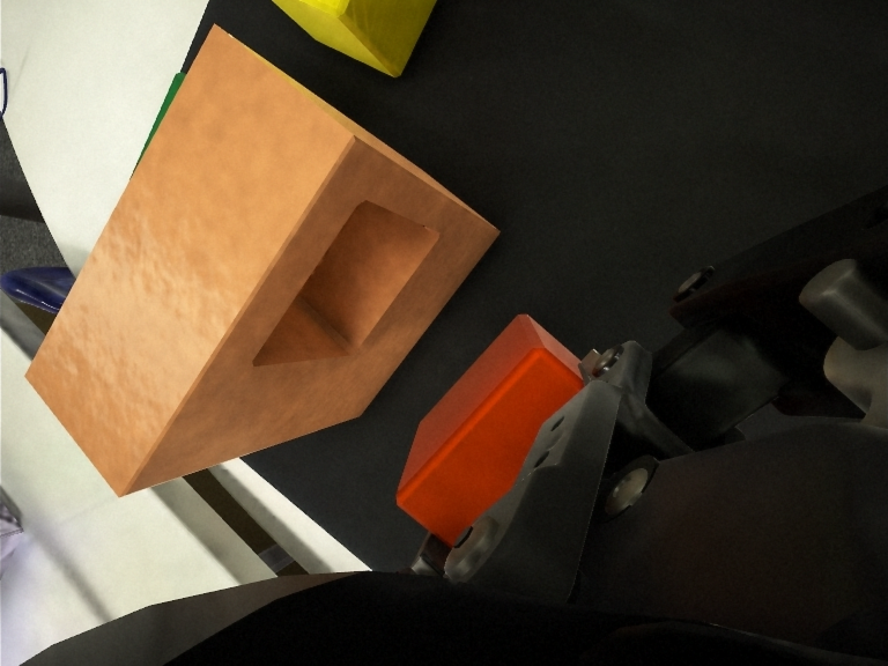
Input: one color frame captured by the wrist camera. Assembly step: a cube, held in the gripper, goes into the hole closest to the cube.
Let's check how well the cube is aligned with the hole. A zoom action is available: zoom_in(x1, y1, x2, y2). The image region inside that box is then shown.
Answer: zoom_in(230, 140, 730, 640)
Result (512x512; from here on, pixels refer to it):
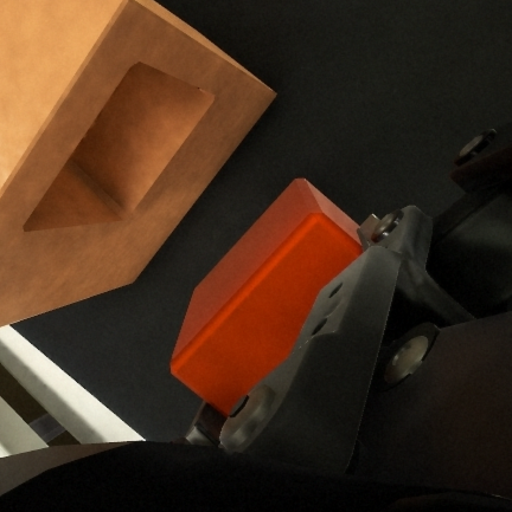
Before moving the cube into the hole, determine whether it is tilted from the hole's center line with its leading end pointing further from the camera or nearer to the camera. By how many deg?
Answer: 19° nearer
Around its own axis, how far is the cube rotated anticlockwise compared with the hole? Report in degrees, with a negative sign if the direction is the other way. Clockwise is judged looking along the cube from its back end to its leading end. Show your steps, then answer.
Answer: Across its leading end, its midline runs from (180, 323) to (305, 188)
Matched to the hole, that would run from (181, 321) to (305, 189)
So it's rolled about 3° clockwise
So: -3
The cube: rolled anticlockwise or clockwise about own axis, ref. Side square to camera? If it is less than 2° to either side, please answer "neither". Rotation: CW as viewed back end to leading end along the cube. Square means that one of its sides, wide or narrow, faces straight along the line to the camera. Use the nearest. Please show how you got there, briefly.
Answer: Across its leading end, its midline runs from (180, 323) to (305, 188)
Square to the camera, that would run from (179, 331) to (301, 186)
So it's rolled about 15° anticlockwise
So: anticlockwise
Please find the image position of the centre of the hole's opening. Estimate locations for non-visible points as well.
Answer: (130, 156)
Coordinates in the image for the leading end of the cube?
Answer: (240, 258)
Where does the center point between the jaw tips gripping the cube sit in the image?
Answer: (321, 319)
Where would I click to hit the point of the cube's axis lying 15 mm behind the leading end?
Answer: (284, 295)
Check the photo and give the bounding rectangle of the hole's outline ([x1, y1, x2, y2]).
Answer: [18, 59, 217, 232]
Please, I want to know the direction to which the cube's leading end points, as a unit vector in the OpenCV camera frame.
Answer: [-0.76, -0.65, -0.07]
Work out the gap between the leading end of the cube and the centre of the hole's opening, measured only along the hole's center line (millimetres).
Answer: 41.3
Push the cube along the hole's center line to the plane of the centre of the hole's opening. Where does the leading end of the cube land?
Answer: (131, 159)
